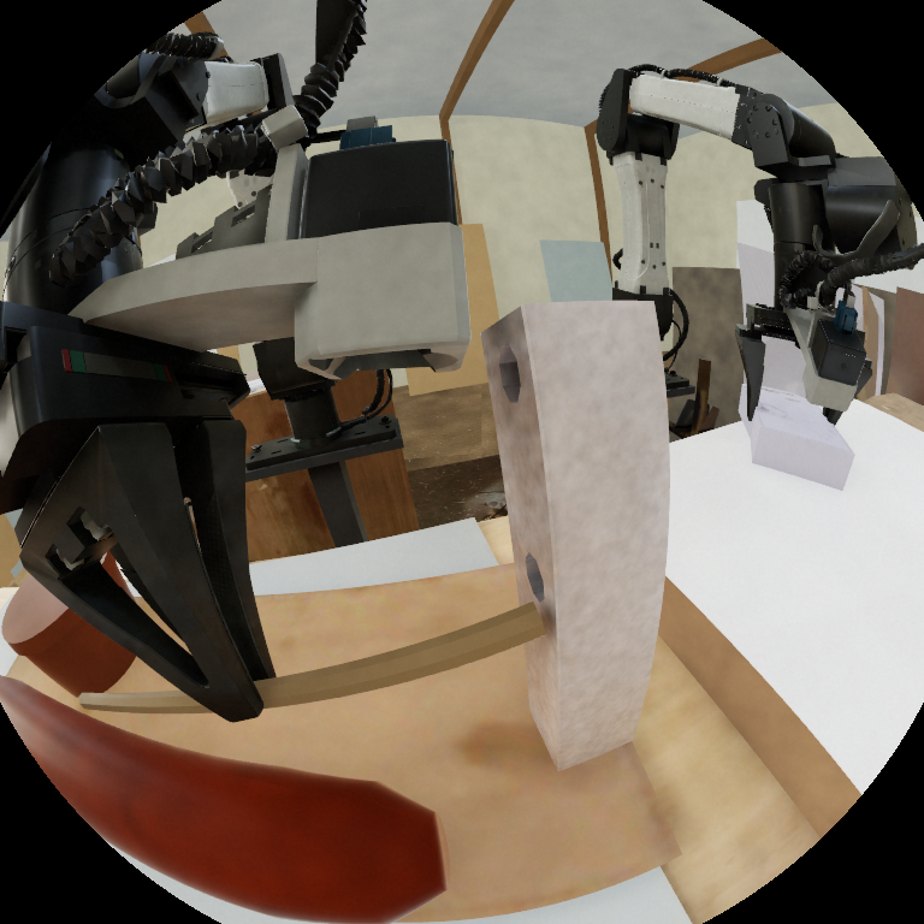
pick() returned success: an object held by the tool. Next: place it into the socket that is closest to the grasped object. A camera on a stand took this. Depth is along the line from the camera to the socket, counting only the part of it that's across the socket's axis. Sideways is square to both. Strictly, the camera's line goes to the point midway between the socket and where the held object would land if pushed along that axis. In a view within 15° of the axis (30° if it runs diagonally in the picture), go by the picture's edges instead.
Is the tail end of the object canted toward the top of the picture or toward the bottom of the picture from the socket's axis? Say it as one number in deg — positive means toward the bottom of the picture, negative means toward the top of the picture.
+6

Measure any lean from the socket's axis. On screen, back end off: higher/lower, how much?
Lower, 6°

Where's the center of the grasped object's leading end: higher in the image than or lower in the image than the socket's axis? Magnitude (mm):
lower, 9.9 mm

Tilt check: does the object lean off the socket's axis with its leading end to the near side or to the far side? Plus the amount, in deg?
near side, 11°

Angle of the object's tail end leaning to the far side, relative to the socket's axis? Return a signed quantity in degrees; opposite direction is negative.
+11
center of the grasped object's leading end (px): [539, 618]
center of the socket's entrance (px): [534, 577]
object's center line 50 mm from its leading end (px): [350, 678]
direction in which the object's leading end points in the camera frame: [0.93, -0.37, 0.01]
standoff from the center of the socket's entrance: 1.9 mm
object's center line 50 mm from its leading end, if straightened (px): [330, 662]
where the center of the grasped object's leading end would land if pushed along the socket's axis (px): [547, 615]
